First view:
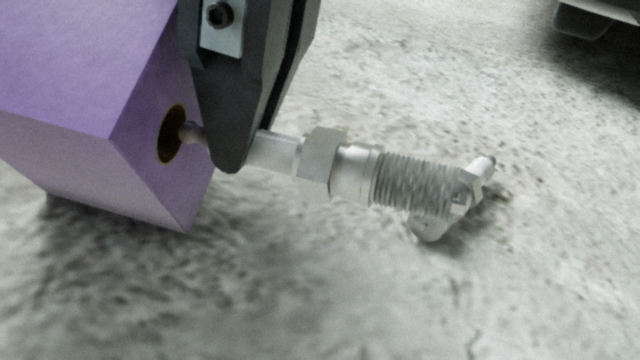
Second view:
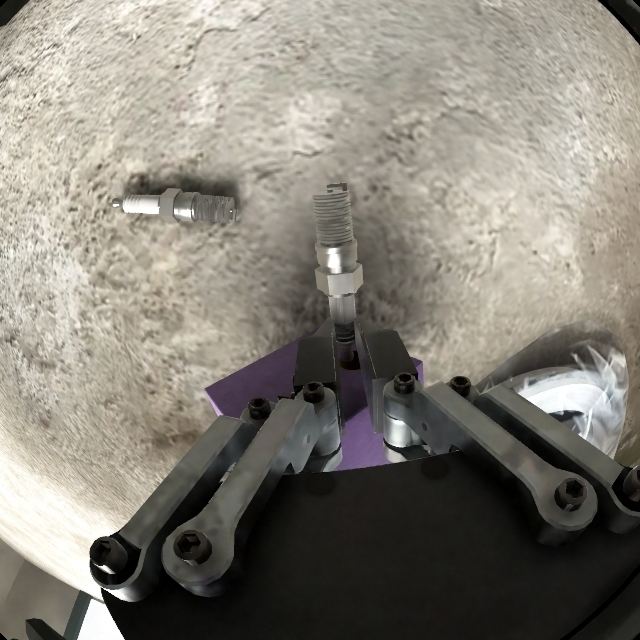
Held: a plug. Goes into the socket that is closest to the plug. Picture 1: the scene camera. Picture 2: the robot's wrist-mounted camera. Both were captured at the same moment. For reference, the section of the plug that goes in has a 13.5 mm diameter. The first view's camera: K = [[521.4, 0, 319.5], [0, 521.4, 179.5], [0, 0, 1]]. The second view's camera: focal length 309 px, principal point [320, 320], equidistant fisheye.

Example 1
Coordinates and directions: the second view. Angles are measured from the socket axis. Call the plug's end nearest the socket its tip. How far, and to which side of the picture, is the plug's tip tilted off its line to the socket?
5.2° to the left
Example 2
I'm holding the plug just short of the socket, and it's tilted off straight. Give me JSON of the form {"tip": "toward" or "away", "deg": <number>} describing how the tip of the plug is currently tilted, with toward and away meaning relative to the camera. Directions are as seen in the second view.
{"tip": "away", "deg": 5.0}
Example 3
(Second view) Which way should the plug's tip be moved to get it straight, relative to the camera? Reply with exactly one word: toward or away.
toward
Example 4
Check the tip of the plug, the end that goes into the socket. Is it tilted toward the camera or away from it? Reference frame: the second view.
Away from it
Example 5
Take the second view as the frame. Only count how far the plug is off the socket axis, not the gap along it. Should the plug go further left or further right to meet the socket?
right
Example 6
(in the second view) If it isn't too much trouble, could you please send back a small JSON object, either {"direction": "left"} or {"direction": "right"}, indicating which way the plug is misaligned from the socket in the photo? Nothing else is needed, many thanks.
{"direction": "left"}
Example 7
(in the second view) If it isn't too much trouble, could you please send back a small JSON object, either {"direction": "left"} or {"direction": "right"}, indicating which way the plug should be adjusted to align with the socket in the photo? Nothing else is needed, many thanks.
{"direction": "right"}
